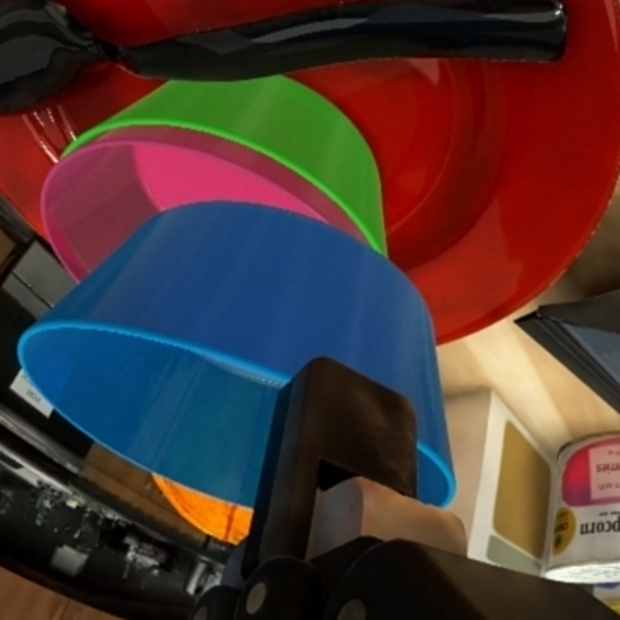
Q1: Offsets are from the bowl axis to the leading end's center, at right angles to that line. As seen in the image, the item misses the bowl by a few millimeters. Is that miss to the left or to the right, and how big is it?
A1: To the right, 24.7 mm
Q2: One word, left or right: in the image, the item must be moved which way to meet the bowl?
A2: left
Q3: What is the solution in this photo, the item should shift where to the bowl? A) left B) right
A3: A
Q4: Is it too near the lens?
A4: Yes
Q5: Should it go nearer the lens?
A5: No
